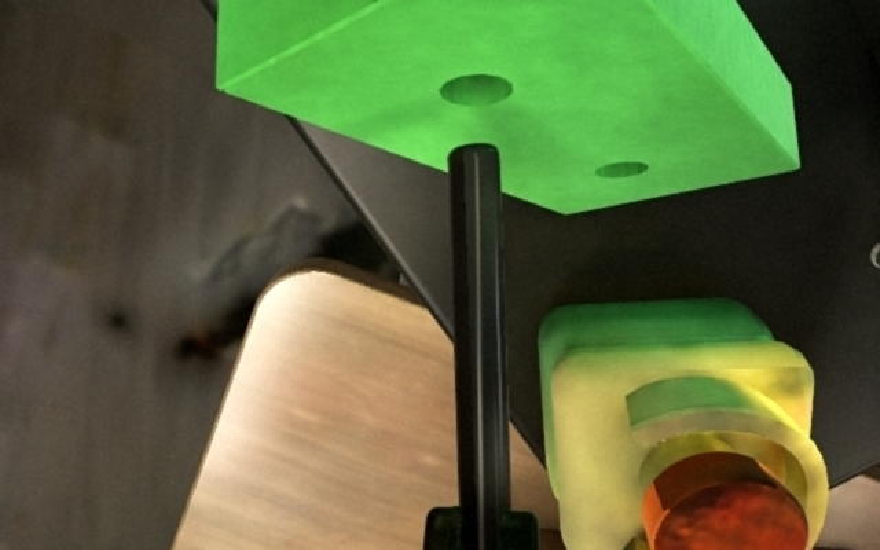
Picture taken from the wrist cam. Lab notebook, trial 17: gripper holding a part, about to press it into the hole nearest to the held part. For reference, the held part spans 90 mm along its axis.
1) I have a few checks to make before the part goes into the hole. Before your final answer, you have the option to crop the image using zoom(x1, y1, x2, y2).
zoom(230, 0, 600, 370)
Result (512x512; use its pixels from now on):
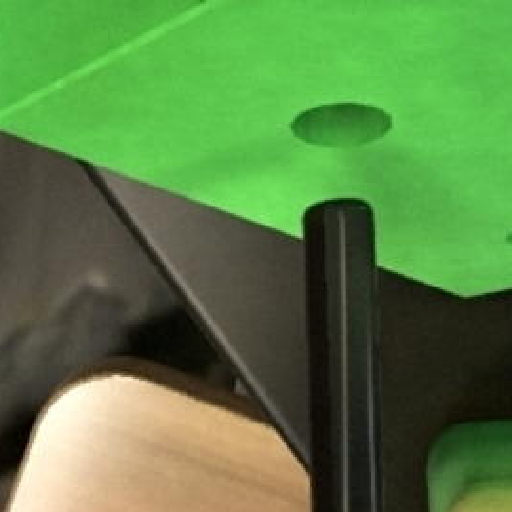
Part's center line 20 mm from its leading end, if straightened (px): [343, 349]
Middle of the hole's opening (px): [341, 126]

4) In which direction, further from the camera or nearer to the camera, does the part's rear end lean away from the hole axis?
Further

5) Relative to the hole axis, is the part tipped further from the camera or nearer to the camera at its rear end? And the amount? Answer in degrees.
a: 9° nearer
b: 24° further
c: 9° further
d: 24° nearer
c

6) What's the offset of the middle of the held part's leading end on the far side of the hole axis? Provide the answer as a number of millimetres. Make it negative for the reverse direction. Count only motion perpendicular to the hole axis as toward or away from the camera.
2.9
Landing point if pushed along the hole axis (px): [335, 135]
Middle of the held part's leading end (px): [338, 201]
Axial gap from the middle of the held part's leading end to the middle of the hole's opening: 9.2 mm
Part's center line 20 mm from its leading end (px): [343, 352]
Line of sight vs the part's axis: 79°
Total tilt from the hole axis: 9°
